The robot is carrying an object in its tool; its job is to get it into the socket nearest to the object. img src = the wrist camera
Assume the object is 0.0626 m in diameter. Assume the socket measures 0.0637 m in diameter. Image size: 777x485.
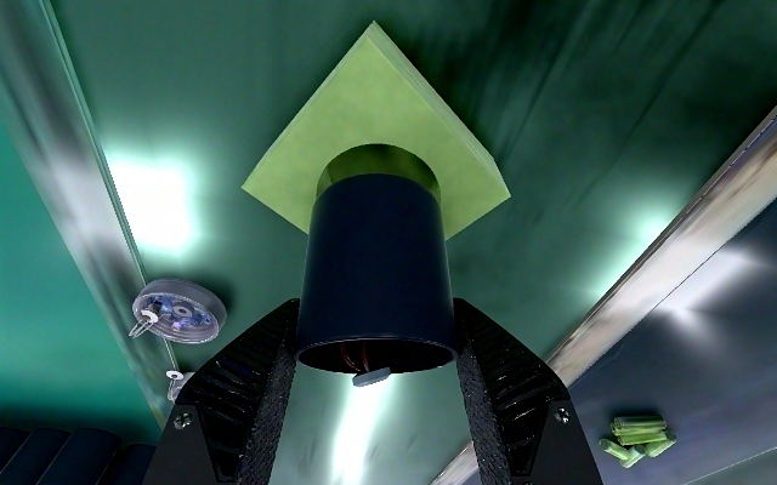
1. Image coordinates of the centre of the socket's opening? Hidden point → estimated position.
[378, 202]
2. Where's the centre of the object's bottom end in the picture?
[377, 215]
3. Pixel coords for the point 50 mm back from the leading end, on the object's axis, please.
[376, 313]
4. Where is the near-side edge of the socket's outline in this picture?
[384, 143]
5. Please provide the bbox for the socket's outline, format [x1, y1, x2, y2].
[316, 143, 441, 250]
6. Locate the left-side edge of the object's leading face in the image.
[313, 212]
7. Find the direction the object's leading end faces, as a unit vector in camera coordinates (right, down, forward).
[-0.02, -0.86, 0.52]
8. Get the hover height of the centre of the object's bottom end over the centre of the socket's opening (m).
0.010 m
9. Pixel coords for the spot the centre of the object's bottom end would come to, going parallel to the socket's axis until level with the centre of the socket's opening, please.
[378, 204]
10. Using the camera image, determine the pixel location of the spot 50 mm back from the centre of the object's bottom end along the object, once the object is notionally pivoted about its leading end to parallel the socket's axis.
[369, 291]
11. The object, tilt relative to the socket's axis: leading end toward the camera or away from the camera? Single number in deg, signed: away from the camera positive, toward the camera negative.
-19.1
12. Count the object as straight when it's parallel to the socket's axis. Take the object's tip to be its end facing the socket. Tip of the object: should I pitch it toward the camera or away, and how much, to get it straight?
Away, 19.1°
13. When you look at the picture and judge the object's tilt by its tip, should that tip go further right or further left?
The tip should go further right.
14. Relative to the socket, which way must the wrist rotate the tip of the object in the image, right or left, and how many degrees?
Right, 4.4 degrees
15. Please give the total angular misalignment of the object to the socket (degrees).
19.5 deg
